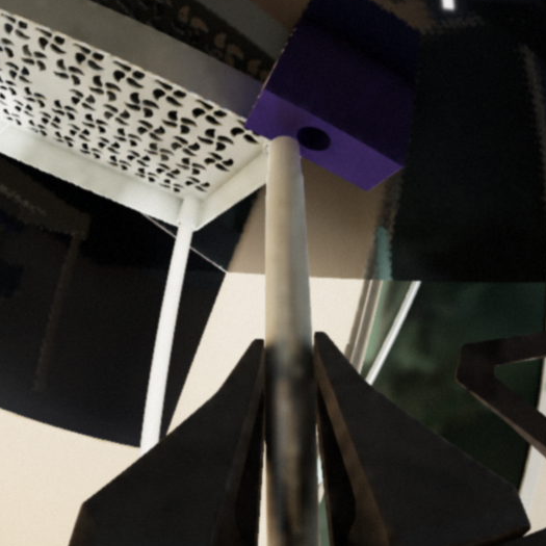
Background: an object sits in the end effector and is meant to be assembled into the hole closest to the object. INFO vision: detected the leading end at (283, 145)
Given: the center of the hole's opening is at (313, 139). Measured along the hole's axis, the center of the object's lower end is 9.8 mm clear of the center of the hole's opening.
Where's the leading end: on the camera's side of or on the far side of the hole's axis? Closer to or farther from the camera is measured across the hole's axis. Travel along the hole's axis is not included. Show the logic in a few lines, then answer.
Leading end at (283, 145), hole at (313, 139)
Gap along the axis ≈ 9.8 mm
Pushed straight in, it lands at (290, 128)
Its miss has a component of 2.2 px towards the camera
Scale that way ≈ 1.45 px/mm
Offset = 2.2 / 1.45 = 1.5 mm
So: Camera's side
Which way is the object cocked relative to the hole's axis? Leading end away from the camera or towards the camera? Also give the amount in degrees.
8 degrees away
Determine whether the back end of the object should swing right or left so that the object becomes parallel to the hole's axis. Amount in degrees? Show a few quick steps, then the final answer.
Leading end at (283, 145)
50 mm back along its center line: (286, 253)
If it were straight, that would be at (241, 252)
The difference has a component of 42.3 px right
At about 2.89 px/mm, that's 42.3 / 2.89 = 14.6 mm
Its back end leans asin(14.6 / 50) = 17° that way, so its leading end points left
So: 17 degrees left
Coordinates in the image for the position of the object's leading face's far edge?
(281, 155)
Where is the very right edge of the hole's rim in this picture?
(330, 145)
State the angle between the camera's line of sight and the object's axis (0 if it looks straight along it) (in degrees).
47
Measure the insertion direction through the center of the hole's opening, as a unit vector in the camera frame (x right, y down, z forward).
[0.30, -0.86, 0.42]
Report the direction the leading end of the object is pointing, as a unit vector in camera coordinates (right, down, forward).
[-0.02, -0.86, 0.52]
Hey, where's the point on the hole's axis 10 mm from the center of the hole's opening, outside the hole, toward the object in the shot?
(307, 156)
